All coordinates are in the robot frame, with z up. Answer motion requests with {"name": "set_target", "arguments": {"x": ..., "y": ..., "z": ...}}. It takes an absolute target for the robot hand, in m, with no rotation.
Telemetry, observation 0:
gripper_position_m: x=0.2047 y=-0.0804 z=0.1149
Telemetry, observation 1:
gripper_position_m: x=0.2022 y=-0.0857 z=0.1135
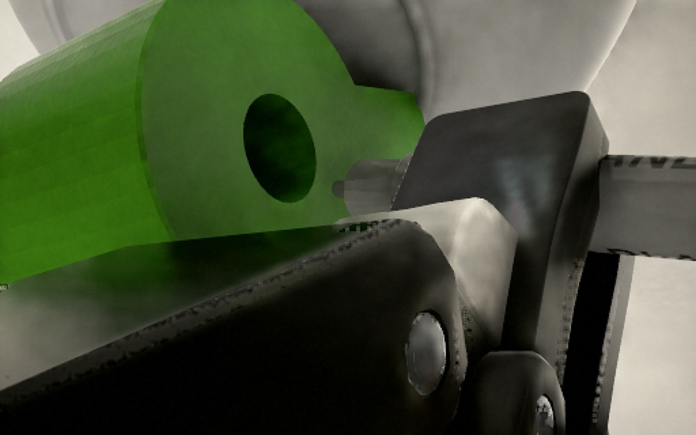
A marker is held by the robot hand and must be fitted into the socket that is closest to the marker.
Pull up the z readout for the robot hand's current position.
0.1135 m
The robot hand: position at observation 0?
x=0.2047 y=-0.0804 z=0.1149
